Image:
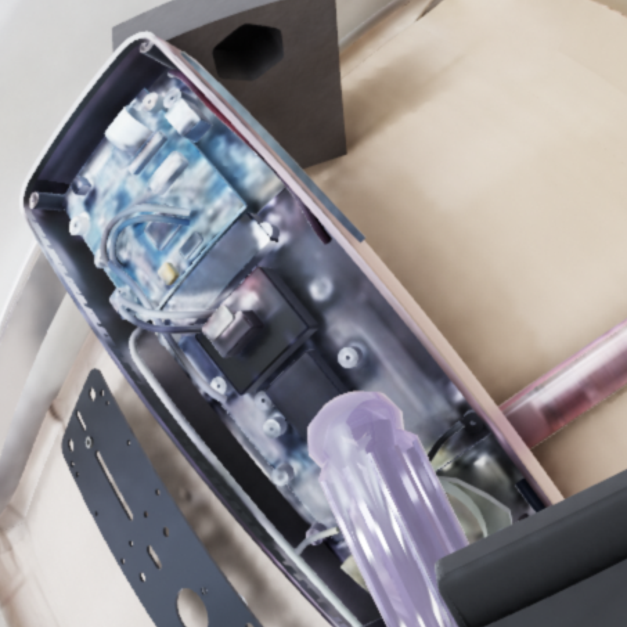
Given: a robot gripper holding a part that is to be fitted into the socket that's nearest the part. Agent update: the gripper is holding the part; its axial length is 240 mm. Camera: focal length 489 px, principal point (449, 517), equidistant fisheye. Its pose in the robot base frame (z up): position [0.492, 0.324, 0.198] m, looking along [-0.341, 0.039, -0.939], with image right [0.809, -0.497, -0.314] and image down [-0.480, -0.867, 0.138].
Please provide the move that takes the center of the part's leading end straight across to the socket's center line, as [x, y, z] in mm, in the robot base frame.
[11.8, -1.1, -14.9]
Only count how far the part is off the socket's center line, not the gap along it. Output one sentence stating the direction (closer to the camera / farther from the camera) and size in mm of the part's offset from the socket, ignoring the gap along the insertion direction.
The part is 9.5 mm closer to the camera.
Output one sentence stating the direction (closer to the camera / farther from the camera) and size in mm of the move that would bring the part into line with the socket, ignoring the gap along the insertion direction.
Move it 9.5 mm farther from the camera.
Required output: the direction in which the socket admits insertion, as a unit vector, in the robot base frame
[0.09, 1.00, 0.00]
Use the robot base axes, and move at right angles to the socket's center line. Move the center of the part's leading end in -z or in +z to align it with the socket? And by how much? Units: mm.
-z, 14.9 mm
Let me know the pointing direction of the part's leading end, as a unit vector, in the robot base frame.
[0.07, 1.00, -0.02]
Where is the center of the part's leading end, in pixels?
(341, 403)
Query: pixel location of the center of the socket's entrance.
(248, 53)
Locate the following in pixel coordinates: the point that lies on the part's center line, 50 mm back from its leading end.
(438, 609)
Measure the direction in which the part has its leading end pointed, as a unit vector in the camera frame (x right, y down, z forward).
[-0.43, -0.90, 0.04]
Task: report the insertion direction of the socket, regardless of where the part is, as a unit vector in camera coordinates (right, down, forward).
[-0.42, -0.91, 0.01]
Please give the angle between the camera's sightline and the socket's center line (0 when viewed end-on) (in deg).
30°
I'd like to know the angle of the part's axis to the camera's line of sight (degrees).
70°
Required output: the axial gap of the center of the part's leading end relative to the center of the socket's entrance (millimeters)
161.6 mm
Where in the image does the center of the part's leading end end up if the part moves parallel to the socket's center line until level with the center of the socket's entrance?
(201, 54)
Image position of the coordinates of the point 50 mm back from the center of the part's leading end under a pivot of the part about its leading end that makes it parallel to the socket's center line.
(436, 609)
